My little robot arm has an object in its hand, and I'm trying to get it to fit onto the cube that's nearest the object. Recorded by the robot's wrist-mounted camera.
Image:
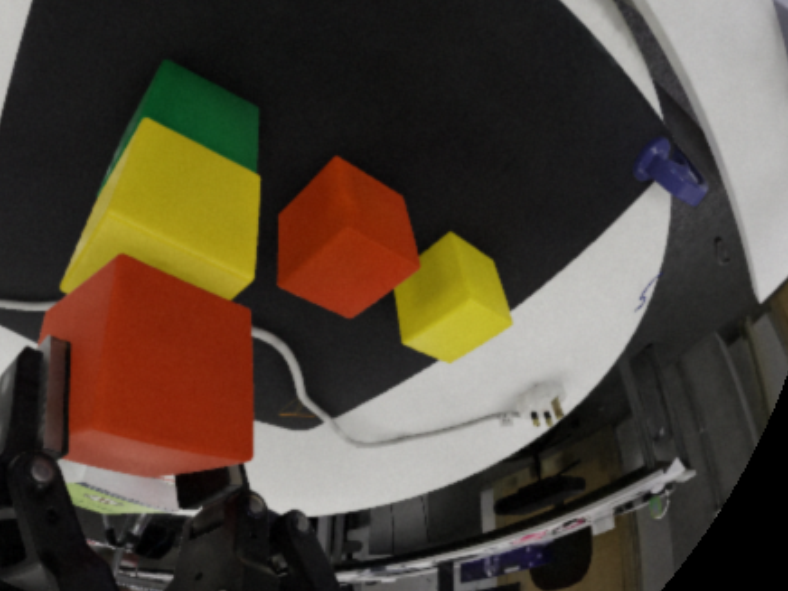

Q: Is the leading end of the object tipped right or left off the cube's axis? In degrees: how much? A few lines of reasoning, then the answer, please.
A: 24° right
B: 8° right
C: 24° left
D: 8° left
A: Leading end at [144, 311]
30 mm back along its center line: [134, 397]
If it were straight, that would be at [121, 392]
The difference has a component of 13.6 px right
At about 3.43 px/mm, that's 13.6 / 3.43 = 4.0 mm
Its tail end leans asin(4.0 / 30) = 8° that way, so its leading end points left
Answer: D
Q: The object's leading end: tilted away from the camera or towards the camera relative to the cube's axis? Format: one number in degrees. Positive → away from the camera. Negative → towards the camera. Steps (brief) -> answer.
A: If it were straight, the object would be seen about 57° from end-on
It's seen about 62° from end-on
Its tail end leans 62 - 57 = 5° away from the camera, so its leading end points towards the camera
Answer: -5
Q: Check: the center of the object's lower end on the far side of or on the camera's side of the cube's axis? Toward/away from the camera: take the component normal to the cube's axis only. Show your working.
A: Leading end at [144, 311], cube at [148, 288]
Gap along the axis ≈ 4.5 mm
Pushed straight on, it lands at [147, 300]
Its miss has a component of 11.6 px away from the camera
Scale that way ≈ 1.71 px/mm
Offset = 11.6 / 1.71 = 6.8 mm
Answer: Far side
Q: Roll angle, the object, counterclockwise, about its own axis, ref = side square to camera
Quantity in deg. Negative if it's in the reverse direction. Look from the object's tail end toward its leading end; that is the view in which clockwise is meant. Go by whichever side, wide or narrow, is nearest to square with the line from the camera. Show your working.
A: Across its leading end, its midline runs from [77, 283] to [202, 333]
Square to the camera, that would run from [69, 302] to [219, 317]
So it's rolled about 32° clockwise
Answer: -32
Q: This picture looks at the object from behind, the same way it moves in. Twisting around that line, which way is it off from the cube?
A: Clockwise.
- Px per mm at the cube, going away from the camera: 1.8
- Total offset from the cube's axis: 6.8 mm
